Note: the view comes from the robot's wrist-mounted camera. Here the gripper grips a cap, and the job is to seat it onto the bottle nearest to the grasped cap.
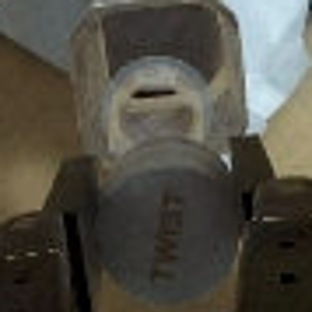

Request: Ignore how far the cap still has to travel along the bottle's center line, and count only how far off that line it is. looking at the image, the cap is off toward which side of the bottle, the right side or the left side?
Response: the right side
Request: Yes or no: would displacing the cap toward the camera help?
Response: Yes
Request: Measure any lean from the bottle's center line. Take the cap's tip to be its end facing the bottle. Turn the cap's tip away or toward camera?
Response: toward
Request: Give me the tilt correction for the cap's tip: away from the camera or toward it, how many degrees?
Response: Toward the camera, 4°
